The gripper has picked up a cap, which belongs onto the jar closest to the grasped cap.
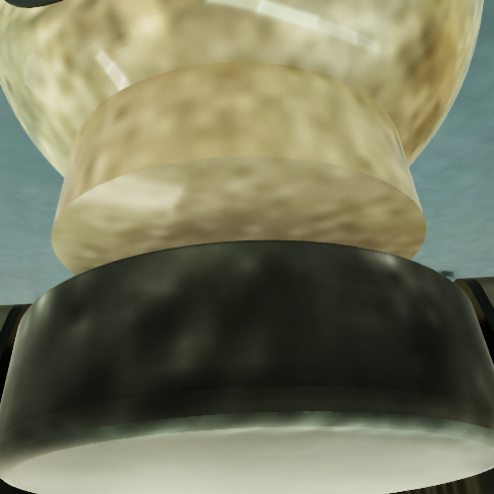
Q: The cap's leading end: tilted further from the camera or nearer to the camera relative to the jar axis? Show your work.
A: Leading end at (245, 350)
10 mm back along its center line: (248, 423)
If it were straight, that would be at (247, 424)
The difference has a component of 0.9 px nearer to the camera
At about 0.76 px/mm, that's 0.9 / 0.76 = 1.2 mm
Its back end leans asin(1.2 / 10) = 7° that way, so its leading end points further from the camera
So: further

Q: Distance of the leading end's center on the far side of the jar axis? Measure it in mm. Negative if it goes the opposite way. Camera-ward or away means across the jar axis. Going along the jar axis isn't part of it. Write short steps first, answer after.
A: Leading end at (245, 350), jar at (238, 256)
Gap along the axis ≈ 12.3 mm
Pushed straight on, it lands at (242, 273)
Its miss has a component of 17.1 px further from the camera
Scale that way ≈ 2.38 px/mm
Offset = 17.1 / 2.38 = 7.2 mm
So: 7.2

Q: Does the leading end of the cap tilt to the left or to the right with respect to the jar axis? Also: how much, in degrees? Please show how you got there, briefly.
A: Leading end at (245, 350)
10 mm back along its center line: (248, 423)
If it were straight, that would be at (247, 424)
The difference has a component of 1.2 px to the right
At about 7.2 px/mm, that's 1.2 / 7.2 = 0.2 mm
Its back end leans asin(0.2 / 10) = 1° that way, so its leading end points to the left
So: left, 1°

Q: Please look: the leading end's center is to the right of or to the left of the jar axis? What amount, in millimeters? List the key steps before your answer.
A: Leading end at (245, 350), jar at (238, 256)
Gap along the axis ≈ 12.3 mm
Pushed straight on, it lands at (242, 273)
Its miss has a component of 3.4 px to the right
Scale that way ≈ 6.38 px/mm
Offset = 3.4 / 6.38 = 0.5 mm
So: right, 0.5 mm

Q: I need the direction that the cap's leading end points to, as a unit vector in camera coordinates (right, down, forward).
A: [-0.03, -0.79, 0.62]

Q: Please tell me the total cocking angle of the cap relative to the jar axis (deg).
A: 7°
